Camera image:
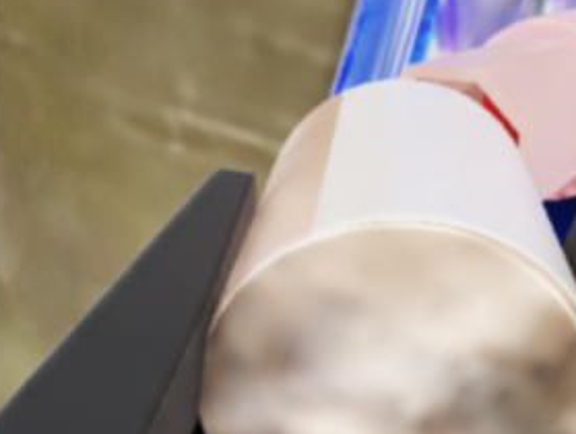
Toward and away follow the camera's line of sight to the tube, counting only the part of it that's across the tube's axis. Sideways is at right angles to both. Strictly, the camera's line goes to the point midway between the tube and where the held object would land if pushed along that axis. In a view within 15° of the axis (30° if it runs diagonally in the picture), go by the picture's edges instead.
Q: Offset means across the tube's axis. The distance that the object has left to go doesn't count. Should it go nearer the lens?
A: Yes
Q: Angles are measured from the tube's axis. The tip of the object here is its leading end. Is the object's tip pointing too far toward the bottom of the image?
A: No
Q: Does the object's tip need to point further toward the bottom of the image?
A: Yes
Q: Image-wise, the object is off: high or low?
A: Low
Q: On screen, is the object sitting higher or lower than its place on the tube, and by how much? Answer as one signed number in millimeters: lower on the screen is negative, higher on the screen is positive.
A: -2.3 mm
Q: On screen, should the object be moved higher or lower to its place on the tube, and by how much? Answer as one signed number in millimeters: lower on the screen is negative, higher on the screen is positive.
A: +2.3 mm
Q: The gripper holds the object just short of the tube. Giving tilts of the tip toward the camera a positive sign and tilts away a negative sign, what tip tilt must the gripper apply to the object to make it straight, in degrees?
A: +21°
